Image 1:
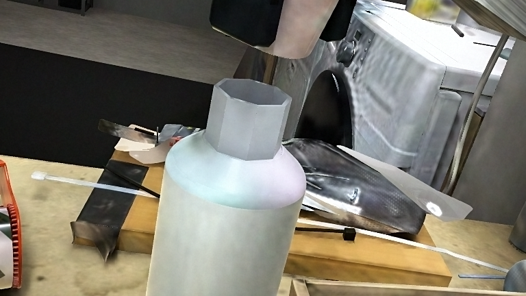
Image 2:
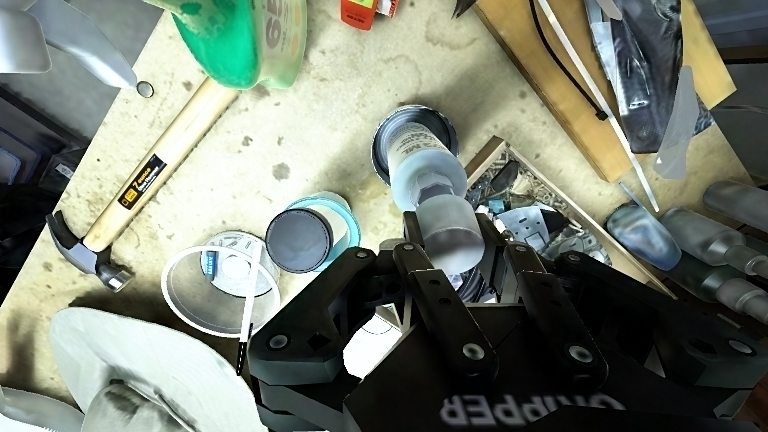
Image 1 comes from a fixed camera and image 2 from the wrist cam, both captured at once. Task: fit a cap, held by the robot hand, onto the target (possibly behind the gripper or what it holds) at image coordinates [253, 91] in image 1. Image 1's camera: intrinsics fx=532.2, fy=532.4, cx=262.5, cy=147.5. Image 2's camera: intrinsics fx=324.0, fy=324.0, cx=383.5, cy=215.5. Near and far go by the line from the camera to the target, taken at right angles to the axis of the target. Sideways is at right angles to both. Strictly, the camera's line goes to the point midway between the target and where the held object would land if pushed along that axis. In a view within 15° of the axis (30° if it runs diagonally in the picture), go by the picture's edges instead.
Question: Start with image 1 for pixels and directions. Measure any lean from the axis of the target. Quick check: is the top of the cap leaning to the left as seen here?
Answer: No.

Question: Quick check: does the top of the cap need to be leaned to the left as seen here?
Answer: Yes.

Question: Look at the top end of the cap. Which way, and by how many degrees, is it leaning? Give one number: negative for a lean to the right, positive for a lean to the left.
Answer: -12.2°

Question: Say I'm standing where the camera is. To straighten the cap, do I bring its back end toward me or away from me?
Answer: Away
